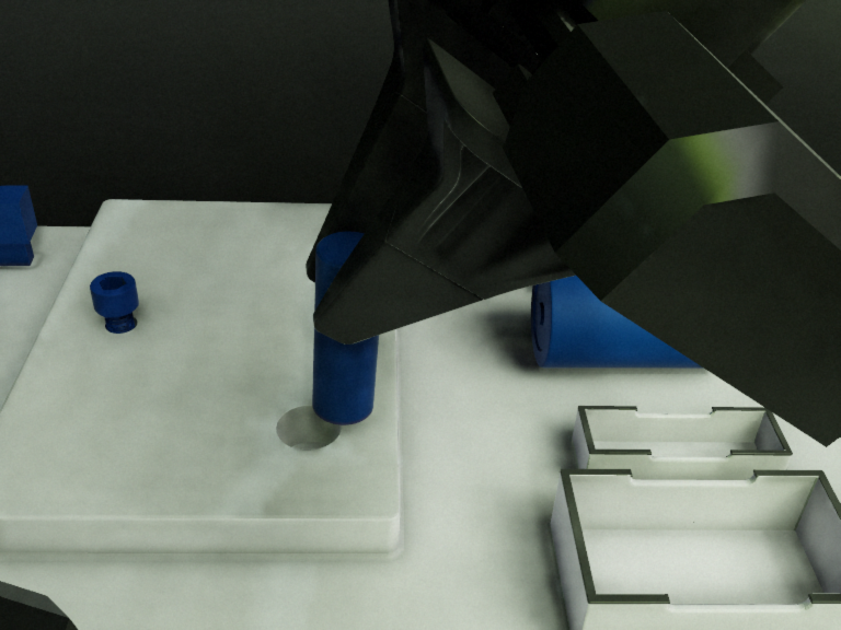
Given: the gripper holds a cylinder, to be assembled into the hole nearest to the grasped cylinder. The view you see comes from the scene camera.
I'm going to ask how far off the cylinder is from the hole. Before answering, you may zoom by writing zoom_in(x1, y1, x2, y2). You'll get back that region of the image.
zoom_in(250, 300, 460, 510)
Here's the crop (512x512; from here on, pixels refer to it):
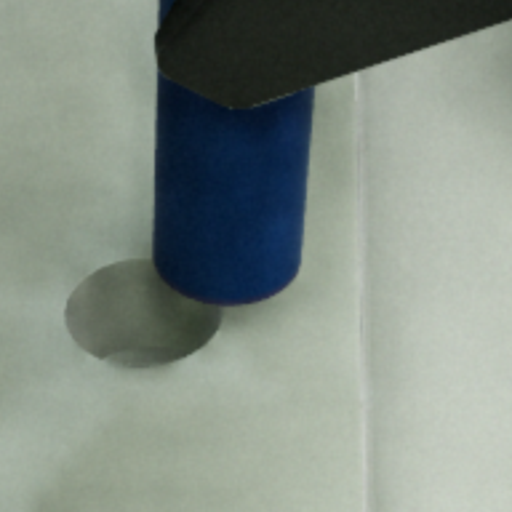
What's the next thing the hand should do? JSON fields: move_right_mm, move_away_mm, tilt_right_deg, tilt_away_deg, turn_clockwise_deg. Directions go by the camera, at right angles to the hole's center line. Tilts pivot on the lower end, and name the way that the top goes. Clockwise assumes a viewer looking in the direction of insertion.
{"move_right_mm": -9.1, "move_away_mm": -2.9, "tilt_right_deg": -3, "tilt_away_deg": 1, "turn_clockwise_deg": 0}
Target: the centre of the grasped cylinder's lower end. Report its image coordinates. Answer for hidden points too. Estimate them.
(227, 257)
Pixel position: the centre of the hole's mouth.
(144, 309)
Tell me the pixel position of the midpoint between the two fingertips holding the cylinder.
(191, 32)
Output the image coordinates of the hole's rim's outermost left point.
(65, 312)
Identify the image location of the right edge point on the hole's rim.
(222, 306)
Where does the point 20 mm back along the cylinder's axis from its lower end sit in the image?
(234, 113)
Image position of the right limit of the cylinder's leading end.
(301, 257)
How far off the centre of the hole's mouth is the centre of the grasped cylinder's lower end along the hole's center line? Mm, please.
4 mm
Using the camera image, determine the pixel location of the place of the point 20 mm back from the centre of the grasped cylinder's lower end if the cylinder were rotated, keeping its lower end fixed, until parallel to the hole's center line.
(225, 112)
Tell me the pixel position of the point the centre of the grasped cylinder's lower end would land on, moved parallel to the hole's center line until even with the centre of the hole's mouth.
(227, 287)
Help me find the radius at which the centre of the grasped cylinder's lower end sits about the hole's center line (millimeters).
10 mm
